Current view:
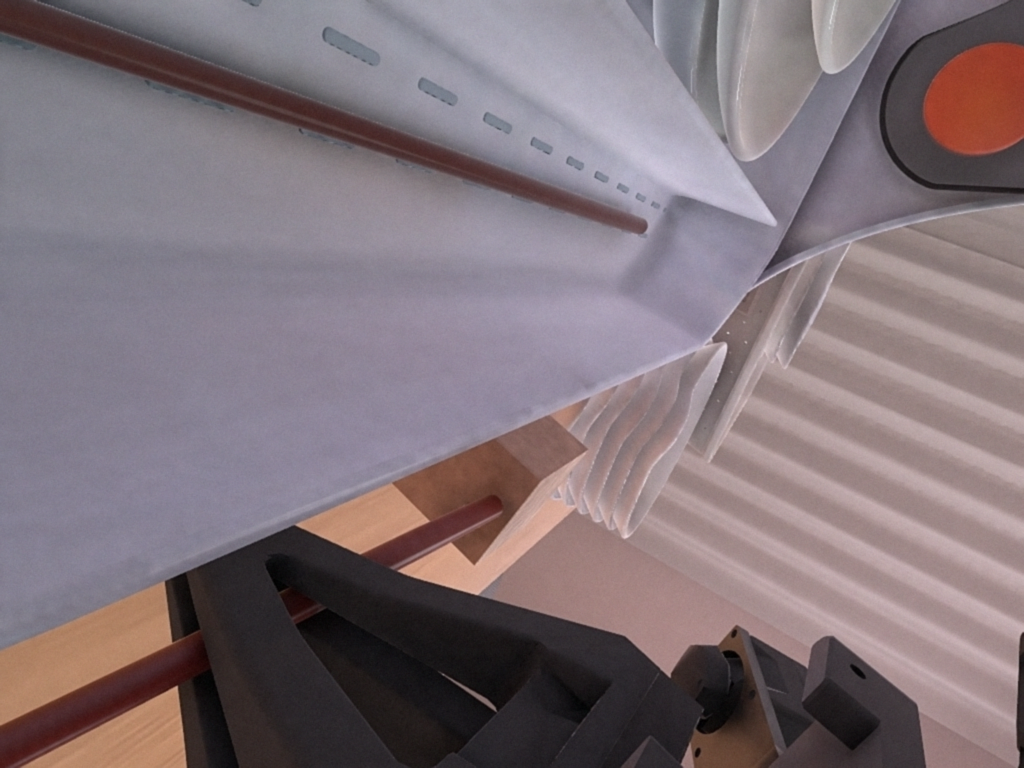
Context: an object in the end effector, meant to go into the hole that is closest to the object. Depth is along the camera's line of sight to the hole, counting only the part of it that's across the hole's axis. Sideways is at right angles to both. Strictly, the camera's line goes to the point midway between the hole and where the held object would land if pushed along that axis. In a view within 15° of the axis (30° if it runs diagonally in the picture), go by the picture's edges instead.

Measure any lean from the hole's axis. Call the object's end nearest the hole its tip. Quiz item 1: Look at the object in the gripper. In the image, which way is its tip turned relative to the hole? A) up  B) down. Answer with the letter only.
B
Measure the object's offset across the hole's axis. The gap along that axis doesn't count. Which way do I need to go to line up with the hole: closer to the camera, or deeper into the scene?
Deeper into the scene.
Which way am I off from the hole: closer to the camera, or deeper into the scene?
Closer to the camera.
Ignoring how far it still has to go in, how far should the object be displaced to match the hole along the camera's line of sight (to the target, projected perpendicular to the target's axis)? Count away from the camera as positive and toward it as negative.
+9 mm
